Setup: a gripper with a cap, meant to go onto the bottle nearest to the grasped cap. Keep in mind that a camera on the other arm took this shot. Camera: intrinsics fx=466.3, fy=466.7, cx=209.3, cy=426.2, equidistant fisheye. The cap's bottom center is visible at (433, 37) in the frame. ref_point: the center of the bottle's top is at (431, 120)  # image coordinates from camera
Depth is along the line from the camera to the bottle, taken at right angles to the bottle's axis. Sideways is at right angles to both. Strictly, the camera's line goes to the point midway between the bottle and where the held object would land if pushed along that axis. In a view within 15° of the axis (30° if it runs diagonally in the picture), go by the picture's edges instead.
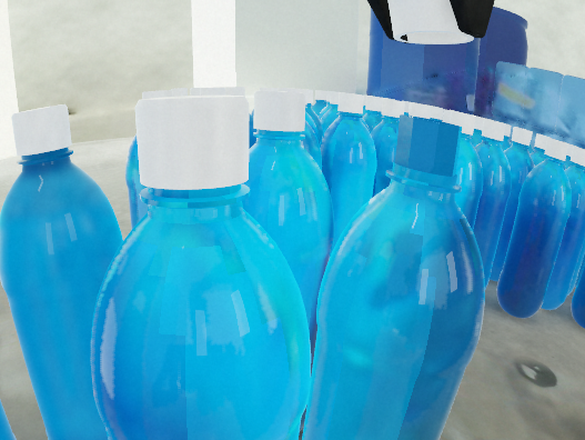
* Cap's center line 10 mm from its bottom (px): (430, 14)
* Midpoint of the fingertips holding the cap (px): (435, 38)
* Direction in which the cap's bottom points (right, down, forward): [0.16, 0.81, 0.57]
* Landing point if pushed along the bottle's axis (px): (426, 119)
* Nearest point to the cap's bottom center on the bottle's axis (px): (438, 39)
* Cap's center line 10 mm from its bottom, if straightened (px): (434, 14)

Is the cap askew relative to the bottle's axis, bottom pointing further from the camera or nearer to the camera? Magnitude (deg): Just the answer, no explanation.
Nearer, 3°

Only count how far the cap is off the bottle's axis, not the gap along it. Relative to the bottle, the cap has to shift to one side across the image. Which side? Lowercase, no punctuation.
right

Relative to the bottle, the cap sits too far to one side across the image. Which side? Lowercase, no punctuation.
left

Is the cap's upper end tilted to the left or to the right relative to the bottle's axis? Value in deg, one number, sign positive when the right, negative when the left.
-10
